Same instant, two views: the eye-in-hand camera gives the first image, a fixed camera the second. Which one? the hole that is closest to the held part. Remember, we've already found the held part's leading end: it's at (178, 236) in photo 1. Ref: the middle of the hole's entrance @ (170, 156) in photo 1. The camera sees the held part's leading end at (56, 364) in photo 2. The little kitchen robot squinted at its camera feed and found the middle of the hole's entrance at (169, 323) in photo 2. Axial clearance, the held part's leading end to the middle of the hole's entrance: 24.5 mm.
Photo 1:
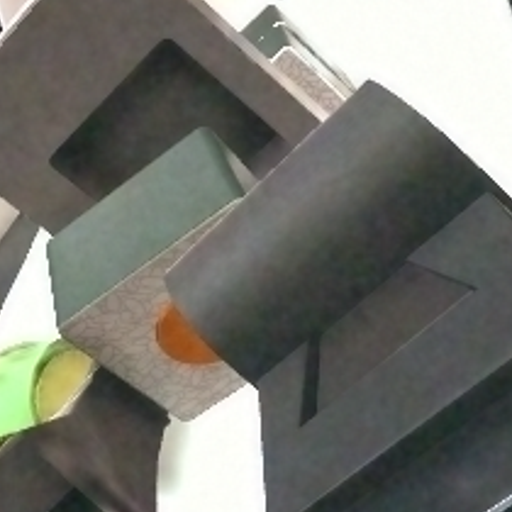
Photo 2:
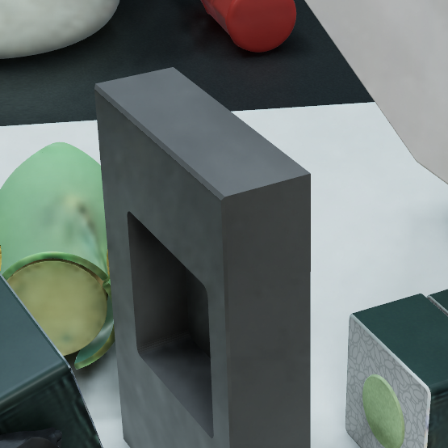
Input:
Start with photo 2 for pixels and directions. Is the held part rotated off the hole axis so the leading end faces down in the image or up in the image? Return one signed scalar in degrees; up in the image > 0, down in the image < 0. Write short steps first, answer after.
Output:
Leading end at (56, 364)
10 mm back along its center line: (13, 389)
If it were straight, that would be at (9, 379)
The difference has a component of 10.8 px down in the image
At about 4.87 px/mm, that's 10.8 / 4.87 = 2.2 mm
Its tail end leans asin(2.2 / 10) = 13° that way, so its leading end points up in the image
Final answer: 13
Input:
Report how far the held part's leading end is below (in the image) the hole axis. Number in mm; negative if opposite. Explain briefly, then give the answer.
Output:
Leading end at (56, 364), hole at (169, 323)
Gap along the axis ≈ 24.5 mm
Pushed straight in, it lands at (163, 329)
Its miss has a component of 4.7 px down in the image
Scale that way ≈ 4.63 px/mm
Offset = 4.7 / 4.63 = 1.0 mm
Final answer: 1.0
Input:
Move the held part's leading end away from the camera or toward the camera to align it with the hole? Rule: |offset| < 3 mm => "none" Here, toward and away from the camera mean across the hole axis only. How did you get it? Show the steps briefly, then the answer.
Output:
Photo 2: leading end at (56, 364), hole at (169, 323)
Photo 1: leading end at (178, 236), hole at (170, 156)
Let g be the gap along the axis, d the offset away from photo 2's camera, and s the offset downward in photo 2
s ≈ 1.0 mm
In photo 2 it looks 24.7 mm out along the axis: 0.94 g + 0.34 d = 24.7
In photo 1 it looks 14.9 mm out along the axis: 0.43 g + 0.88 d + 0.19 s = 14.9
Solving: g = 24.6 mm, d = 4.7 mm
Final answer: toward
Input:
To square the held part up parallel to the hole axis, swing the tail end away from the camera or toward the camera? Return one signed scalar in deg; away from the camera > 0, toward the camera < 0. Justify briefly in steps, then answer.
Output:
If it were straight, the held part would be seen about 75° from end-on
It's seen about 83° from end-on
Its tail end leans 83 - 75 = 8° away from the camera, so its leading end points toward the camera
Final answer: -8
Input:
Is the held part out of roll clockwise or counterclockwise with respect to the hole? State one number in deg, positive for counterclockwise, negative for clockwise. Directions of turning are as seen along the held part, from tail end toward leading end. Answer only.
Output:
-9
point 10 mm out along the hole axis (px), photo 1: (172, 177)
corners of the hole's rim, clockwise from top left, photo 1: (166, 34), (297, 150), (174, 263), (45, 162)
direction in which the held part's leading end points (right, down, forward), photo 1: [-0.19, -0.52, 0.83]
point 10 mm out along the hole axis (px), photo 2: (126, 336)
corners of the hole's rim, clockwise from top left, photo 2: (126, 208), (207, 288), (213, 441), (137, 352)
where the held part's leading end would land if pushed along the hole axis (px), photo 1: (172, 176)
